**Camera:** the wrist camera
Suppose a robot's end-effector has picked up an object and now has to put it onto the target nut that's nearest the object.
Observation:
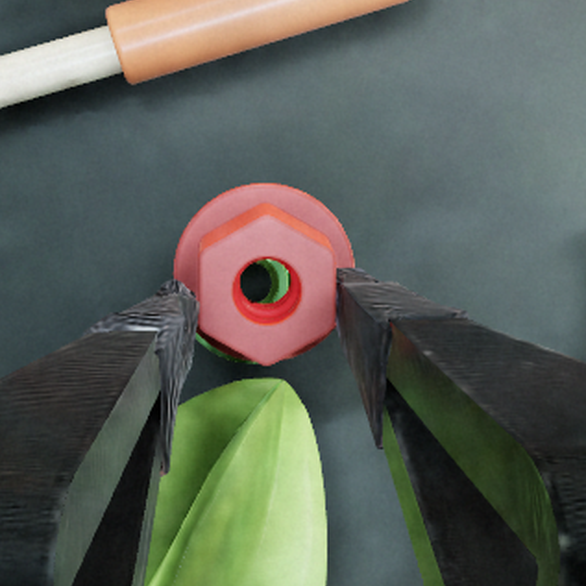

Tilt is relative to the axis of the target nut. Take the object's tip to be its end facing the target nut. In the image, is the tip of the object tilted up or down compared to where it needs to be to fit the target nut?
up

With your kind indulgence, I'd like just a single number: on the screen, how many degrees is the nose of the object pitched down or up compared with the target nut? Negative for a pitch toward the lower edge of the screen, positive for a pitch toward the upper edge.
+16°

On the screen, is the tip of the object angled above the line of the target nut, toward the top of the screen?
Yes

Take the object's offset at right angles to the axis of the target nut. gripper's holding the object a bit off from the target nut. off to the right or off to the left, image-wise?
to the right

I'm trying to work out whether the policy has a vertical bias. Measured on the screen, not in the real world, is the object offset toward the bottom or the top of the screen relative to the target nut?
Top
